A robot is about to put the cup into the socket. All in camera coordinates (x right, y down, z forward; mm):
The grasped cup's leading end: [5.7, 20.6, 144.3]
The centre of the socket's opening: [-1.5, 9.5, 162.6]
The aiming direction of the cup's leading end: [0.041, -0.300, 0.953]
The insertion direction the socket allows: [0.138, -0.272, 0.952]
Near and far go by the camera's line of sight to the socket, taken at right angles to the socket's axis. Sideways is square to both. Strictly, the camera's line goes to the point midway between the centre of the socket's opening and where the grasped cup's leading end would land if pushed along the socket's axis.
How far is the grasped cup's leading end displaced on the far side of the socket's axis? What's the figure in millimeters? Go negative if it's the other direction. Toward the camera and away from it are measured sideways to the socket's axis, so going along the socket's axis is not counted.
2

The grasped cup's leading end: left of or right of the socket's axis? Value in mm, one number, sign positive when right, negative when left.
11

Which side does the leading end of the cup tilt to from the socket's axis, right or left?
left
